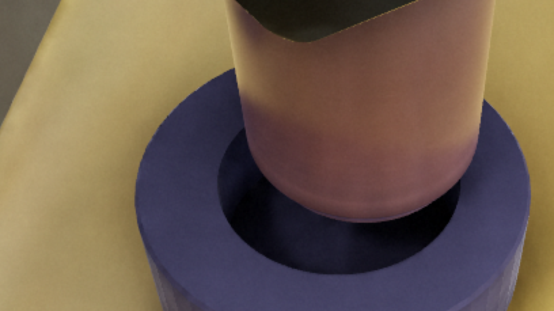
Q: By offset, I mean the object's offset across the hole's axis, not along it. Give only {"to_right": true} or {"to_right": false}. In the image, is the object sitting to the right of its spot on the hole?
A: {"to_right": true}
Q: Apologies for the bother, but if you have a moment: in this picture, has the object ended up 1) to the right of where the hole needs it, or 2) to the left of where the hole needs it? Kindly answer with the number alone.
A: 1
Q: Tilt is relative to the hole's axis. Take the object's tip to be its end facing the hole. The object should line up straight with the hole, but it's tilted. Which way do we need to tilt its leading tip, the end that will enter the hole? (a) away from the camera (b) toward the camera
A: b
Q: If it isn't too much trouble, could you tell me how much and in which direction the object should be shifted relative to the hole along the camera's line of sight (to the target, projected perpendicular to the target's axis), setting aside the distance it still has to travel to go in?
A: 5 mm toward the camera
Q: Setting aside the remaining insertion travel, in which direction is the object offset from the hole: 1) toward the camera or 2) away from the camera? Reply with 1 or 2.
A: 2
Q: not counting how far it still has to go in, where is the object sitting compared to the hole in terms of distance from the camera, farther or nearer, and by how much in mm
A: farther, 5 mm
